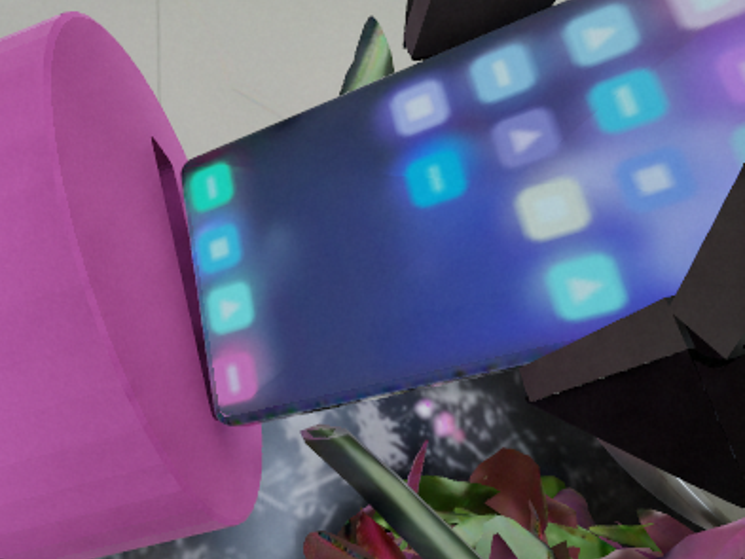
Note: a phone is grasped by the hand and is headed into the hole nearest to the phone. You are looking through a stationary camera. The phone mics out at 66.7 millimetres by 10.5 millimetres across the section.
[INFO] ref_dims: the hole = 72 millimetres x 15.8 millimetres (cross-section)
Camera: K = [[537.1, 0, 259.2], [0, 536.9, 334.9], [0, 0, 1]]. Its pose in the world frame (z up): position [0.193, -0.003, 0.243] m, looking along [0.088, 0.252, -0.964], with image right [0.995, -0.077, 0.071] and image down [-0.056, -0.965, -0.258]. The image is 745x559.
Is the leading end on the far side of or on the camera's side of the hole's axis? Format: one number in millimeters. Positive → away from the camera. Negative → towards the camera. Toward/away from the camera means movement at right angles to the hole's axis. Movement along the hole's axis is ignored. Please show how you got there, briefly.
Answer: Leading end at (204, 291), hole at (190, 276)
Gap along the axis ≈ 2.6 mm
Pushed straight in, it lands at (194, 294)
Its miss has a component of 1.6 px towards the camera
Scale that way ≈ 0.98 px/mm
Offset = 1.6 / 0.98 = 1.6 mm
=> -1.6
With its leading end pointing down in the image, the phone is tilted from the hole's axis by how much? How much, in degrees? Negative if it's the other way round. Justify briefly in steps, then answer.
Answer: Leading end at (204, 291)
50 mm back along its center line: (412, 225)
If it were straight, that would be at (410, 229)
The difference has a component of 3.7 px up in the image
At about 4.62 px/mm, that's 3.7 / 4.62 = 0.8 mm
Its tail end leans asin(0.8 / 50) = 1° that way, so its leading end points down in the image
=> 1
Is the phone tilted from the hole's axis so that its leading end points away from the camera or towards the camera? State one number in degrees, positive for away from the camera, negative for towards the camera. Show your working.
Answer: If it were straight, the phone would be seen about 77° from end-on
It's seen about 66° from end-on
Its tail end leans 77 - 66 = 11° towards the camera, so its leading end points away from the camera
=> 11
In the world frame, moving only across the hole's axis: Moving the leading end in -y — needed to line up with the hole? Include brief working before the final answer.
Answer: Move down in the image ≈ -4.5 mm, along [0.25, -0.91, -0.34]
Move away from the camera ≈ 1.6 mm, along [0.20, 0.39, -0.90]
y: -4.5 × -0.91 + 1.6 × 0.39 = 4.7 mm
=> No
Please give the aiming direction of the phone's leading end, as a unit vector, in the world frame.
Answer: [-0.88, -0.08, -0.46]
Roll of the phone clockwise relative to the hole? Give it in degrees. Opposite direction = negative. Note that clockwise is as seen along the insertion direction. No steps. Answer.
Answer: 2
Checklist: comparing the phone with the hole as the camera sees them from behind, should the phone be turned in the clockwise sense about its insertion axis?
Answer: No
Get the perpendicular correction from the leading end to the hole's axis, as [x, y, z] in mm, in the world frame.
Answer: [-0.8, 4.7, 0.1]
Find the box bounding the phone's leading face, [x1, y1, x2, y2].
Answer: [176, 164, 234, 426]
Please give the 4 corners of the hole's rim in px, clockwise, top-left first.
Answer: (149, 132), (172, 164), (231, 422), (212, 420)
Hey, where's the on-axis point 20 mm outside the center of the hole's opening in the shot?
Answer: (268, 252)
